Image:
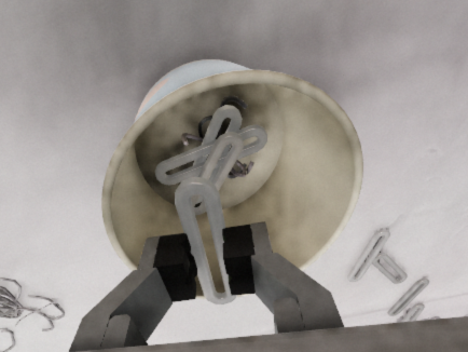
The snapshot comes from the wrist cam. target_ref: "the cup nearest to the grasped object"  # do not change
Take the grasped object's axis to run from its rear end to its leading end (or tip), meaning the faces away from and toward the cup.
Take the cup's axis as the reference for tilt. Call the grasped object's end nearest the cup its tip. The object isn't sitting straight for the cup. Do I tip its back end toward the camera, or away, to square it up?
Away
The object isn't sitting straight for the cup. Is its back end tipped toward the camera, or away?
Toward
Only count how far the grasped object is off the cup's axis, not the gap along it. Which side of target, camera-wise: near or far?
Far.
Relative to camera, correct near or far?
Near
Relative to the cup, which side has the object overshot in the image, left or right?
Left
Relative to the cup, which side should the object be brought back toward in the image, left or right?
Right
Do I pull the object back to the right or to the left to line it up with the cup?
right
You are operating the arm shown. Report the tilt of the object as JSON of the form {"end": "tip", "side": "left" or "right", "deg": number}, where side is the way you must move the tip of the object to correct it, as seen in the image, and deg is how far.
{"end": "tip", "side": "left", "deg": 9}
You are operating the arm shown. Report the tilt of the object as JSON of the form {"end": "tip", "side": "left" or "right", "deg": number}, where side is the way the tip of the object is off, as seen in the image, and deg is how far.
{"end": "tip", "side": "right", "deg": 9}
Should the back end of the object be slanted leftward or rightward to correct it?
It should be slanted rightward.
